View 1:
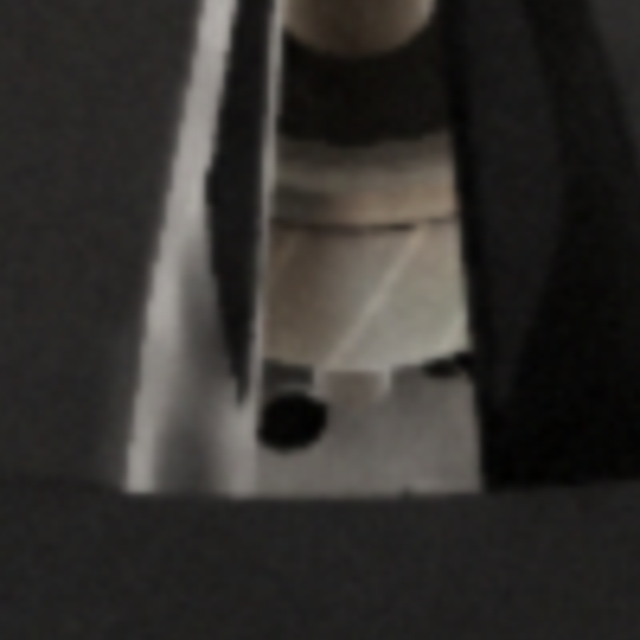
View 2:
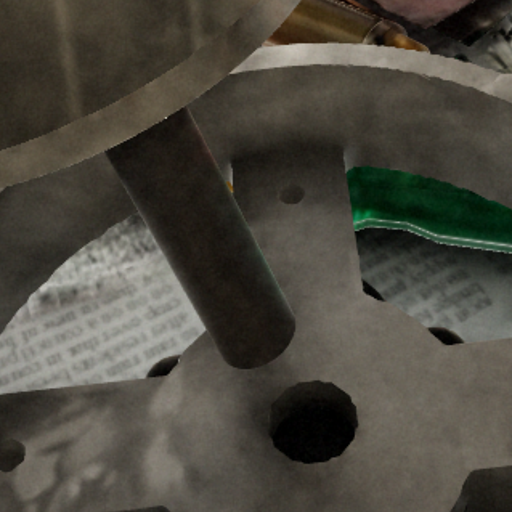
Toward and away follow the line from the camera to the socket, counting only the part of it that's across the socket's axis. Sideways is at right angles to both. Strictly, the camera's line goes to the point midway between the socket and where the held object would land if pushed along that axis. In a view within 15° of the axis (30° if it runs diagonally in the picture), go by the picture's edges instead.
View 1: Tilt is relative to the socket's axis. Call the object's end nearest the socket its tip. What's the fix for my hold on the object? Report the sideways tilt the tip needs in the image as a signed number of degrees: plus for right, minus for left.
16°
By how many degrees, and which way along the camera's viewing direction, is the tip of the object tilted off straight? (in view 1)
7° toward the camera
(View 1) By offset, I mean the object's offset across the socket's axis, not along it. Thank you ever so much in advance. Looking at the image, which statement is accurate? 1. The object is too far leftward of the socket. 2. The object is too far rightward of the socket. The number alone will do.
2
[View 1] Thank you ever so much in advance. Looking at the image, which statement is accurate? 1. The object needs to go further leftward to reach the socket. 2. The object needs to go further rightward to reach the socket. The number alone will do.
1
